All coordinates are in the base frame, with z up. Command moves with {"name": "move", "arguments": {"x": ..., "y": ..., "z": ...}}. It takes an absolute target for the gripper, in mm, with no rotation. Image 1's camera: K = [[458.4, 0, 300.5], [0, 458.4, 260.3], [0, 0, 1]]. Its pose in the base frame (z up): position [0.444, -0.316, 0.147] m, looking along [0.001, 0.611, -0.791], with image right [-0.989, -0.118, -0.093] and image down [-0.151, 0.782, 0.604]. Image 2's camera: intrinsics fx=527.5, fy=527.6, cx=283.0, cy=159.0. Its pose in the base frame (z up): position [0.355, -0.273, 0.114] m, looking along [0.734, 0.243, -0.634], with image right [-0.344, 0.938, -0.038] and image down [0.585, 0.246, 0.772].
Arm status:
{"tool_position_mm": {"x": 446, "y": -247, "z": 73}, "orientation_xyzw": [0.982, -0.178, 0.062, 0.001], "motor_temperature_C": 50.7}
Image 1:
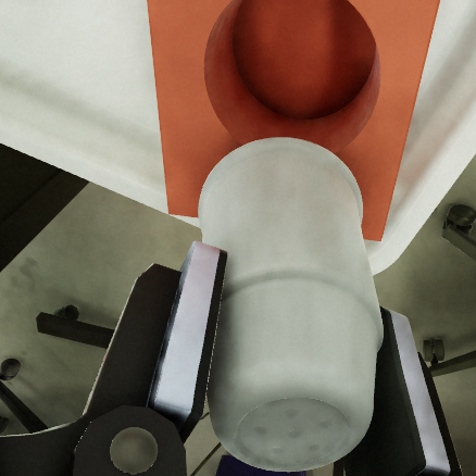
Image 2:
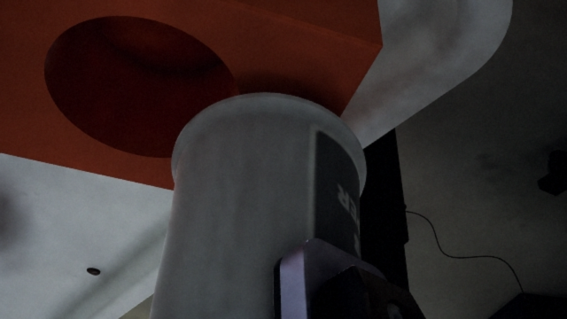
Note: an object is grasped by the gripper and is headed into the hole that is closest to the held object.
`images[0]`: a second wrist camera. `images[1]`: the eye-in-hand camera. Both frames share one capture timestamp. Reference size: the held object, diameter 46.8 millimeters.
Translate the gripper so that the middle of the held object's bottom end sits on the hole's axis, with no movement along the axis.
{"name": "move", "arguments": {"x": 448, "y": -280, "z": 73}}
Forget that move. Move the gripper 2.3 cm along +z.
{"name": "move", "arguments": {"x": 446, "y": -247, "z": 96}}
